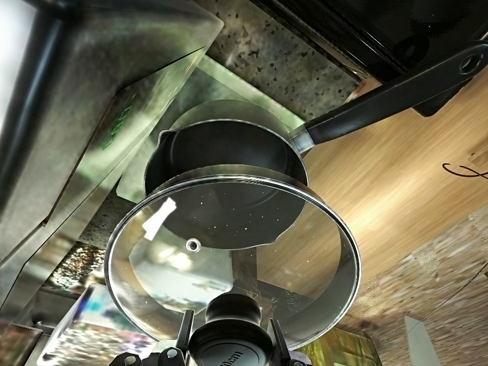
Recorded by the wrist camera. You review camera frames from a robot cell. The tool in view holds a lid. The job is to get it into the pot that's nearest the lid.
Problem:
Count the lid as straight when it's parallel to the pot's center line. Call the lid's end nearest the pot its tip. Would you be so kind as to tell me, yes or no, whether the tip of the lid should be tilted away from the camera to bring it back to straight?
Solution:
No
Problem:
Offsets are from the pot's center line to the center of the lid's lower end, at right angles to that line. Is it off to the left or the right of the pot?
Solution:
right
